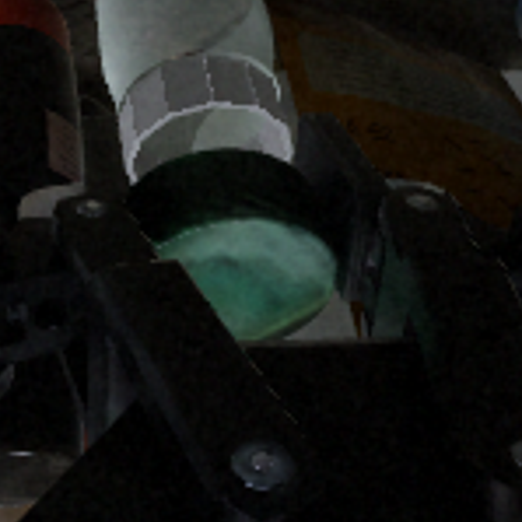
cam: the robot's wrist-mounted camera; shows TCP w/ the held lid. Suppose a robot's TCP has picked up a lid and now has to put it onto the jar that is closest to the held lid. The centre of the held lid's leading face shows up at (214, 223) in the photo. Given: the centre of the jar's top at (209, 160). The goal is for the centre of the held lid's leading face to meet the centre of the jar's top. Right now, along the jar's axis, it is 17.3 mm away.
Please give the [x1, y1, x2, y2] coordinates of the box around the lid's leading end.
[111, 145, 316, 288]
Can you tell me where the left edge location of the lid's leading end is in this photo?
(111, 243)
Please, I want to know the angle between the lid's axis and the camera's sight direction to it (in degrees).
49 degrees
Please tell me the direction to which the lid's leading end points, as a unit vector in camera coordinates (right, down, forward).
[-0.05, -0.65, 0.76]
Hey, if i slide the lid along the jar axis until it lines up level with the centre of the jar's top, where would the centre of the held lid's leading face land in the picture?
(200, 157)
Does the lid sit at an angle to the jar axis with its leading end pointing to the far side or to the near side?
Far side
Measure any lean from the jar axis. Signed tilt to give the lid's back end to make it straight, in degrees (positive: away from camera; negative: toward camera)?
+7°
